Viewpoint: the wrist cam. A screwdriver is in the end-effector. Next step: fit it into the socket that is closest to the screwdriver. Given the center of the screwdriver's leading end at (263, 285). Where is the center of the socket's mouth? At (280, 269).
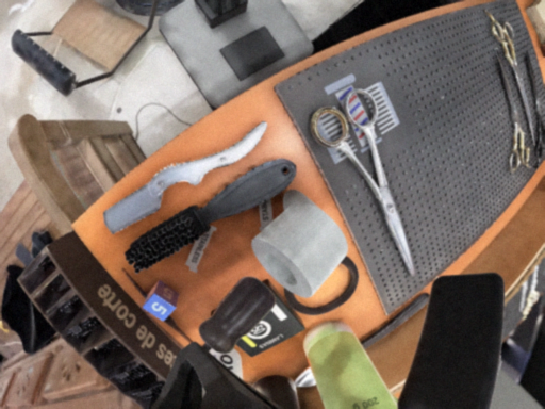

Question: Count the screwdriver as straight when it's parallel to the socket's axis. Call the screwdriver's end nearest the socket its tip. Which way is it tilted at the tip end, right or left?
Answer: left

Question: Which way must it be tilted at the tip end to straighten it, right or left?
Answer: right
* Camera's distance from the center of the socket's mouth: 15.5 cm
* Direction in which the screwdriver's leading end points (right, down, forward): [0.63, -0.65, 0.42]

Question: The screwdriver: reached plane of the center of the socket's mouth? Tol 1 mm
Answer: No
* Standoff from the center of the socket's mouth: 1.40 cm
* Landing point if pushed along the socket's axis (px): (279, 269)
